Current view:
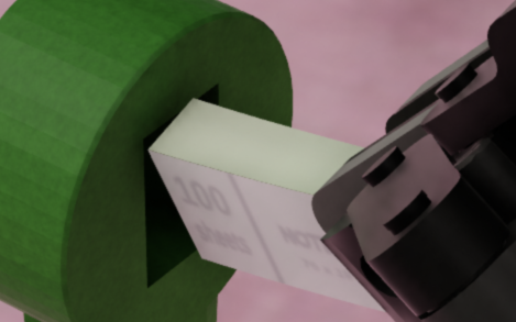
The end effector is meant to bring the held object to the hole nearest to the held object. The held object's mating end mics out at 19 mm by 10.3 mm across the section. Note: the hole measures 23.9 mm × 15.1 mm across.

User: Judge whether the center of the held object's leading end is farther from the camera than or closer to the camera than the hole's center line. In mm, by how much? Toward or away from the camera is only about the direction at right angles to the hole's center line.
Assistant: 6.3 mm closer
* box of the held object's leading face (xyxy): [147, 98, 245, 258]
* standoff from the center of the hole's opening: 5.2 mm
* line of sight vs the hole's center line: 59.6 deg
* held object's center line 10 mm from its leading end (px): (256, 193)
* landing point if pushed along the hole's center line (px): (165, 163)
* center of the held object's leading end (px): (197, 178)
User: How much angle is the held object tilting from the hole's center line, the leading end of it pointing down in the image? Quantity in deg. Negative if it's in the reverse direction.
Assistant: 8.5
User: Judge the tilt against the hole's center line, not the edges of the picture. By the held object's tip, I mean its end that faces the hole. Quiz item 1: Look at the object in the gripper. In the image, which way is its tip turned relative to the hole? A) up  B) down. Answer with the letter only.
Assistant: B
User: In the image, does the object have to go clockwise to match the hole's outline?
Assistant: Yes.
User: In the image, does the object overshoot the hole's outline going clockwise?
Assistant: No.
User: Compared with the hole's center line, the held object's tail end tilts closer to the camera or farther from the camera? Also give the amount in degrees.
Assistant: 11.0 deg closer
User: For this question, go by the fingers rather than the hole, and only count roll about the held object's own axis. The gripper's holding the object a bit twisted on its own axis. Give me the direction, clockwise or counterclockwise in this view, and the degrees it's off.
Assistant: Counterclockwise, 4.6°
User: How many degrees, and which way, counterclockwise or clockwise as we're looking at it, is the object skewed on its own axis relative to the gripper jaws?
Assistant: 4.6 degrees counterclockwise
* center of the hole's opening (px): (182, 186)
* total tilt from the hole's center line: 13.8 deg
